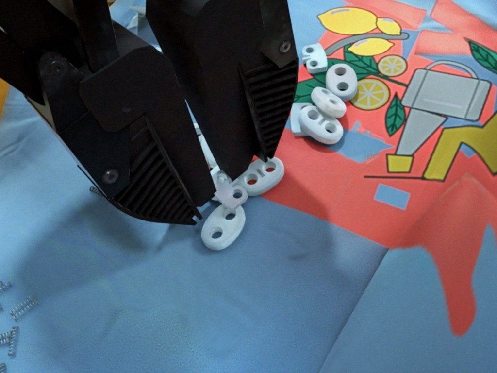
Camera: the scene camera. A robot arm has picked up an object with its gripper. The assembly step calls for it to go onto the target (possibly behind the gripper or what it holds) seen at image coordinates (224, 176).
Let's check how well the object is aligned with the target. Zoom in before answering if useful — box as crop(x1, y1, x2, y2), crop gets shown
crop(160, 120, 300, 260)
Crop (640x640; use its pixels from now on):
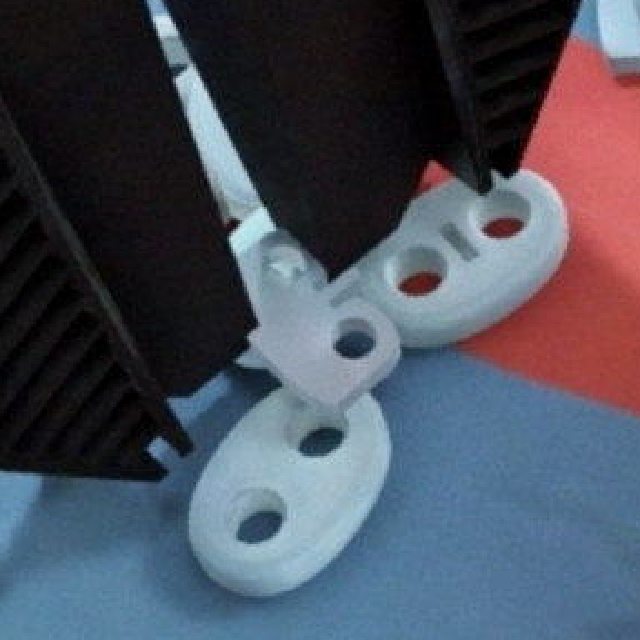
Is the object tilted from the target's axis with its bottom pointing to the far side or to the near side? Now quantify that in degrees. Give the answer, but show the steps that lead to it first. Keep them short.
Bottom at (311, 323)
10 mm back along its center line: (303, 277)
If it were straight, that would be at (292, 269)
The difference has a component of 10.7 px to the near side
At about 9.2 px/mm, that's 10.7 / 9.2 = 1.2 mm
Its top leans asin(1.2 / 10) = 7° that way, so its bottom points to the far side
Answer: 7° to the far side
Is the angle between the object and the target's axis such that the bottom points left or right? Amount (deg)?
4° left
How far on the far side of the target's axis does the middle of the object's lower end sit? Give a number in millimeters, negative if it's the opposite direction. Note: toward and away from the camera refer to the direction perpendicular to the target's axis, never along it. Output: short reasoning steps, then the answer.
Bottom at (311, 323), target at (294, 256)
Gap along the axis ≈ 2.7 mm
Pushed straight on, it lands at (316, 337)
Its miss has a component of 83.5 px to the near side
Scale that way ≈ 8.63 px/mm
Offset = 83.5 / 8.63 = 9.7 mm
Answer: -9.7
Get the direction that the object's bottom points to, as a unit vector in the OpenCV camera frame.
[0.03, 0.43, 0.90]
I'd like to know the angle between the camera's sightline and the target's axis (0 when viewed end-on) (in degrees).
34
